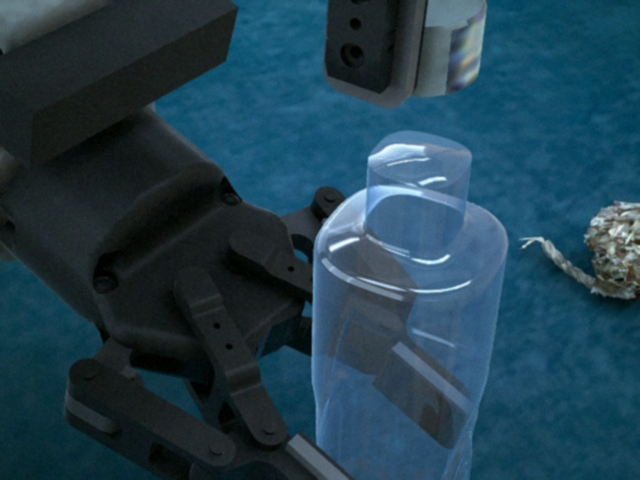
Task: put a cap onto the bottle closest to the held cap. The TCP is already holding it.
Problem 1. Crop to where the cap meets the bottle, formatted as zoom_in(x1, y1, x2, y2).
zoom_in(270, 10, 500, 240)
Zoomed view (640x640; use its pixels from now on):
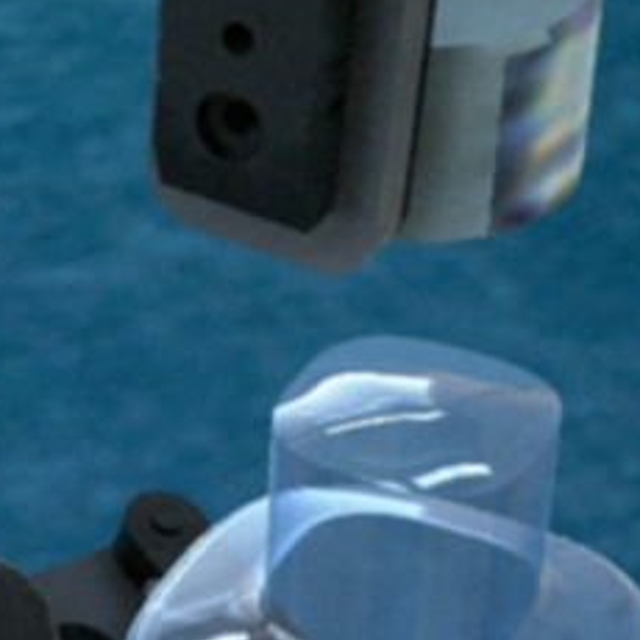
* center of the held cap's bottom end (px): (391, 151)
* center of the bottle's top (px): (417, 411)
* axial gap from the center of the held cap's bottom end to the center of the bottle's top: 28.4 mm
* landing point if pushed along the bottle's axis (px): (374, 410)

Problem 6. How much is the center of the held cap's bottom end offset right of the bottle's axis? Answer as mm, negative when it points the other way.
-4.1

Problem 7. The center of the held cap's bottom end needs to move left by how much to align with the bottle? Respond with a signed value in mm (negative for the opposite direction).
-4.1
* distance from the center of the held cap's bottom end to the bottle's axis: 4.1 mm
